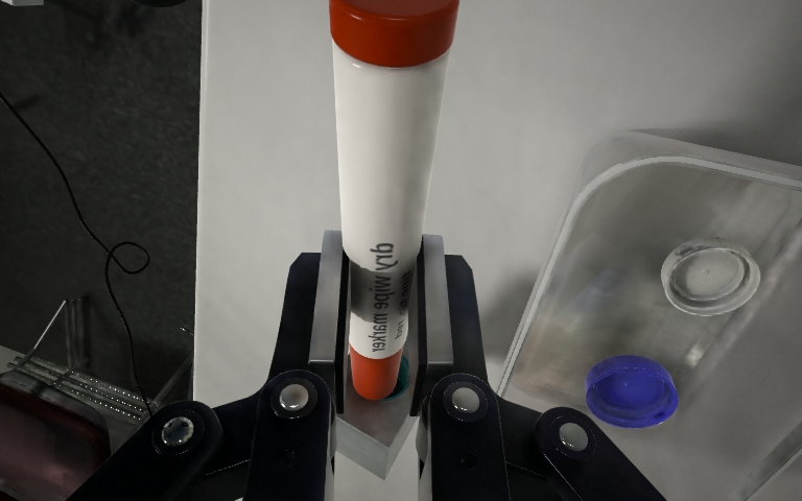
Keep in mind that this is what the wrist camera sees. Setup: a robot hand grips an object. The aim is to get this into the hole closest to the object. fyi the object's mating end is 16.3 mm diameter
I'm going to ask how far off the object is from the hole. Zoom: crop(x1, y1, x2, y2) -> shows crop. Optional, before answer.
crop(270, 270, 440, 440)
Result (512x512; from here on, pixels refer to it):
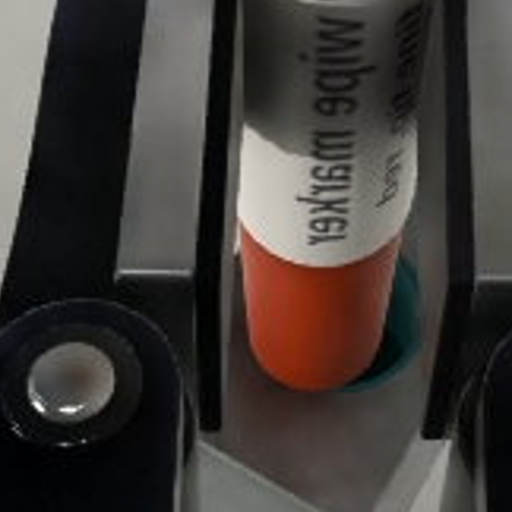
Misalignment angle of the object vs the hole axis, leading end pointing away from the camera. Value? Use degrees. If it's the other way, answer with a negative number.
0
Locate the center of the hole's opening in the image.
(340, 308)
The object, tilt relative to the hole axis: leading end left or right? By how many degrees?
0°
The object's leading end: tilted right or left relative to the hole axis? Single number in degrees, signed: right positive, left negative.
0
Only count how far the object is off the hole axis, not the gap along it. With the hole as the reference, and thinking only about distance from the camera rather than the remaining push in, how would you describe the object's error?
Closer to the camera than the target
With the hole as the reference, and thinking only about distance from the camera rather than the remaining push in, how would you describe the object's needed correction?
Further from the camera
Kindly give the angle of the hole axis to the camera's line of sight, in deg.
23°
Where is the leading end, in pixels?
(315, 328)
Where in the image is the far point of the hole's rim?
(345, 236)
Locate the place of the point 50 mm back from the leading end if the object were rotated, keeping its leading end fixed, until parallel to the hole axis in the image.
(327, 109)
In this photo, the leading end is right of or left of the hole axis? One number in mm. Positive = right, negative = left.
-2.8
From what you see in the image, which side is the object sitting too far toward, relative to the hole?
The left
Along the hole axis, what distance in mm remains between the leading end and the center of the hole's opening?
1.6 mm
